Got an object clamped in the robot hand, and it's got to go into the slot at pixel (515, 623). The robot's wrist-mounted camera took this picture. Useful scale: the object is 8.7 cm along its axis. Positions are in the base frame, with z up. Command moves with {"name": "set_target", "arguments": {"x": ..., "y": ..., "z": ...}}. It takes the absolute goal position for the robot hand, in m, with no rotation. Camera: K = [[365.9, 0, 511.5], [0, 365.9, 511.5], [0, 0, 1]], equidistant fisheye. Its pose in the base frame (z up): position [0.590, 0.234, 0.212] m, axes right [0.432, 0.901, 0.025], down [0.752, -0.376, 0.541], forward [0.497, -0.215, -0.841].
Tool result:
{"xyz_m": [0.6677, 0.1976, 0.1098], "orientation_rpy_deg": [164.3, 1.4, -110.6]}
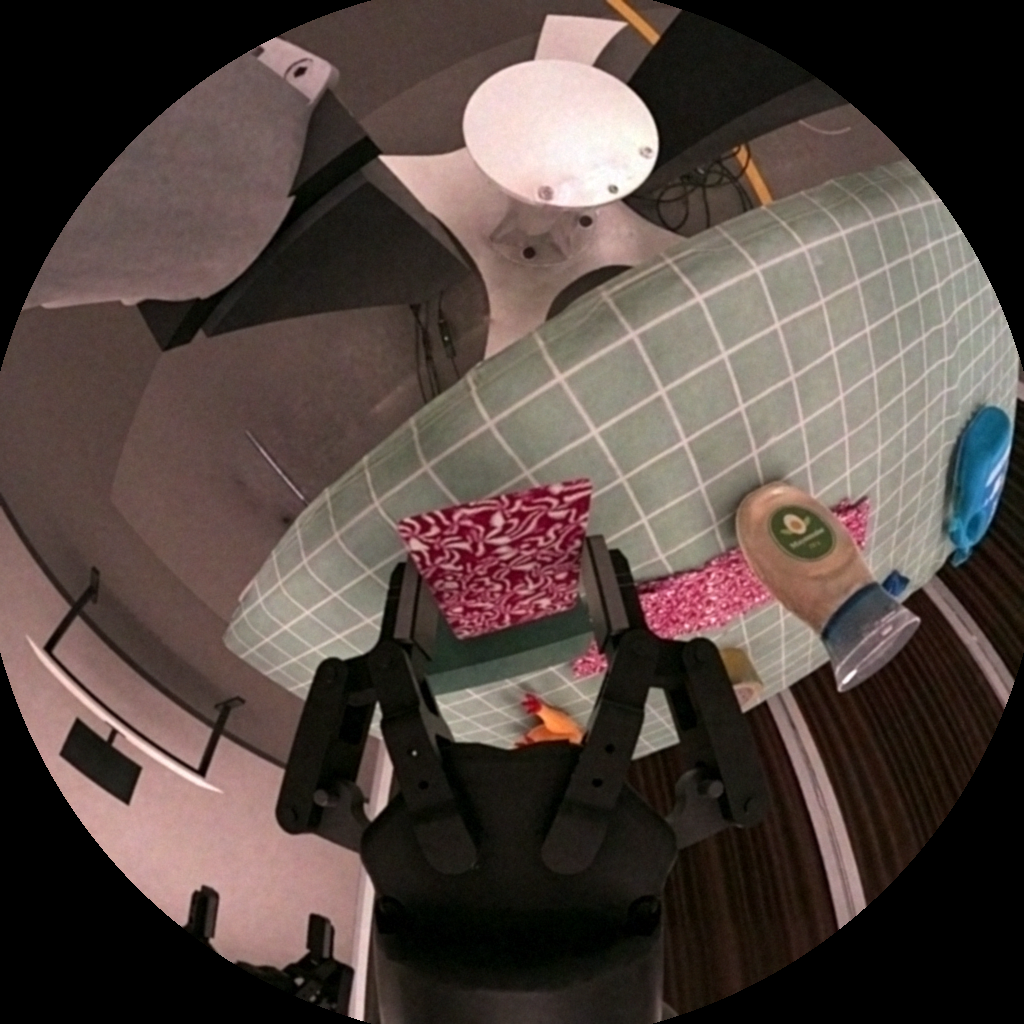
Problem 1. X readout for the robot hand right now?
0.6677
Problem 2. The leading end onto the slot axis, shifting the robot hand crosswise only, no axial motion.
{"name": "set_target", "arguments": {"x": 0.6630, "y": 0.1973, "z": 0.0941}}
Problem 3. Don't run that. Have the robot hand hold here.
{"name": "set_target", "arguments": {"x": 0.6677, "y": 0.1976, "z": 0.1098}}
